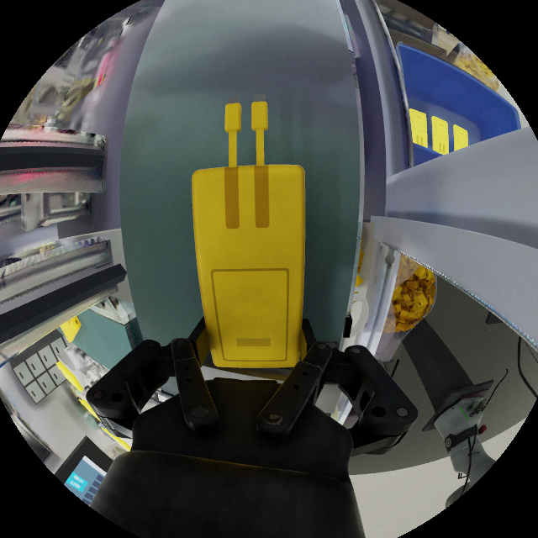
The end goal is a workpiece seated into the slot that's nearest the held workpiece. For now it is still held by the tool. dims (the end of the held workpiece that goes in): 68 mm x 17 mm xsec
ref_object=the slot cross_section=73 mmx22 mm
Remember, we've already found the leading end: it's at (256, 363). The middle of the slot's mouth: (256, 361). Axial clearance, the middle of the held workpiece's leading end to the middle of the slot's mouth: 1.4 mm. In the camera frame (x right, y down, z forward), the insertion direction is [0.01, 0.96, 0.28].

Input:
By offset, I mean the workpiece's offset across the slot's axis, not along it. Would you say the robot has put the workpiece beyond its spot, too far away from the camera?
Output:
No
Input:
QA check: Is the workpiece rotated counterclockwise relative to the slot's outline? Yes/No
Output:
Yes
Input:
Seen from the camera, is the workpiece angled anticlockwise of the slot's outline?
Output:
Yes
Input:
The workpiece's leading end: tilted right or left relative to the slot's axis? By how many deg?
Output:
1° right
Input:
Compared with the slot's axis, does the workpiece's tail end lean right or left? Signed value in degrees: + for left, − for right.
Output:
1
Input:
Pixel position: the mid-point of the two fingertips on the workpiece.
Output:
(255, 325)
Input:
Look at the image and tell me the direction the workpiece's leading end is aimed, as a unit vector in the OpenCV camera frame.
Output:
[0.02, 0.96, 0.28]
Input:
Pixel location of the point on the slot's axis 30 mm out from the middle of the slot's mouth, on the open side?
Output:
(254, 332)
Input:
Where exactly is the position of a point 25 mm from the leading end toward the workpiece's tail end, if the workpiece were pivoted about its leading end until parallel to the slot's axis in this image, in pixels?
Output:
(254, 338)
